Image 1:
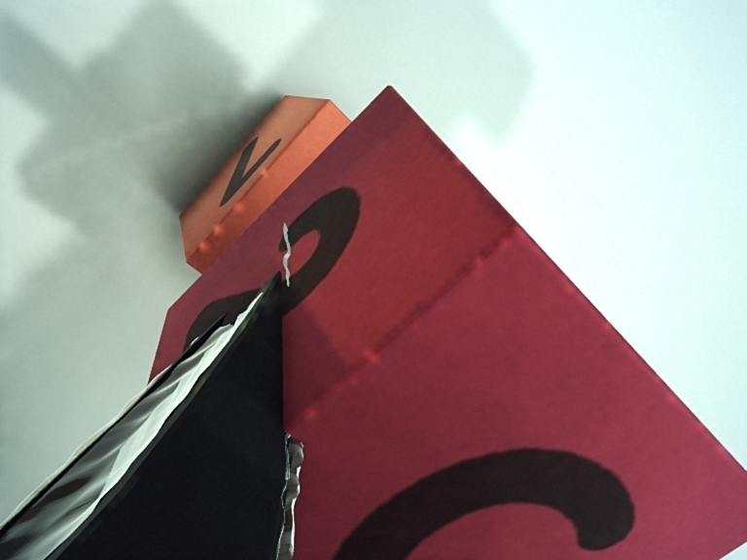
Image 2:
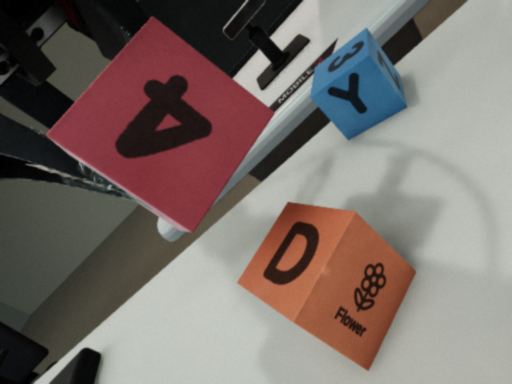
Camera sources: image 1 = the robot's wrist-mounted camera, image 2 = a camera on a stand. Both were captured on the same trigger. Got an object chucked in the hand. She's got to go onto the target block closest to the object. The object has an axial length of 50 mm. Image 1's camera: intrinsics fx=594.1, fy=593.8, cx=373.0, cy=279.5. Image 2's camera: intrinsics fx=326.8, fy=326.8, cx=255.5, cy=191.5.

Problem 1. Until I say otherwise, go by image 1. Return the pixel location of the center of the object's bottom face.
(381, 297)
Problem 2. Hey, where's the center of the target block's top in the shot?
(335, 248)
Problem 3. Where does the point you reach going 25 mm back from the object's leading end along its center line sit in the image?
(413, 391)
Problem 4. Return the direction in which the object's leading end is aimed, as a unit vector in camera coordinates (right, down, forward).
[-0.16, -0.48, 0.86]
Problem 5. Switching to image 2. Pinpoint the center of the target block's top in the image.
(289, 250)
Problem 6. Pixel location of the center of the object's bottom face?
(222, 179)
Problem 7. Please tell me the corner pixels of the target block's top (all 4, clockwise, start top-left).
(287, 201), (356, 210), (292, 323), (235, 283)
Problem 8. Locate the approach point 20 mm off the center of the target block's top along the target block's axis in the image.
(259, 226)
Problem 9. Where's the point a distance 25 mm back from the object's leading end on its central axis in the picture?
(169, 142)
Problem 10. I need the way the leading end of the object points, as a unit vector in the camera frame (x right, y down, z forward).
[0.80, 0.58, 0.18]
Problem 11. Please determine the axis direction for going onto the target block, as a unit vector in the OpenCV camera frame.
[0.70, 0.59, 0.41]
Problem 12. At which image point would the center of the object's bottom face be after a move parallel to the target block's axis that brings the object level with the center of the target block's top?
(295, 239)
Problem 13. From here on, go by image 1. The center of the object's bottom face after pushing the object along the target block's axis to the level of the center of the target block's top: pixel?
(317, 235)
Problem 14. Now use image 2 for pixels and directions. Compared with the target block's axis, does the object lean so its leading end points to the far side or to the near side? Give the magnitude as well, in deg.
near side, 14°
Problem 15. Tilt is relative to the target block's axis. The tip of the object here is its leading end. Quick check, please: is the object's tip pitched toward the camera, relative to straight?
Yes
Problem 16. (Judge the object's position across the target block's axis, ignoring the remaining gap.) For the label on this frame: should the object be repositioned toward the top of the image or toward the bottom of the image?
Bottom
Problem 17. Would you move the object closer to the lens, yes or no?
Yes
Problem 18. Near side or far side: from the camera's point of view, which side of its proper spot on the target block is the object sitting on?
Far side
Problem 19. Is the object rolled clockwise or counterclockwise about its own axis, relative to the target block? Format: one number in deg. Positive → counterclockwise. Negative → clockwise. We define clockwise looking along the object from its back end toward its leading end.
1
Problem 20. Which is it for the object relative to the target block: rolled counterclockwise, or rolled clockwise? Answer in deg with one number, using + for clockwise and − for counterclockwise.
-1
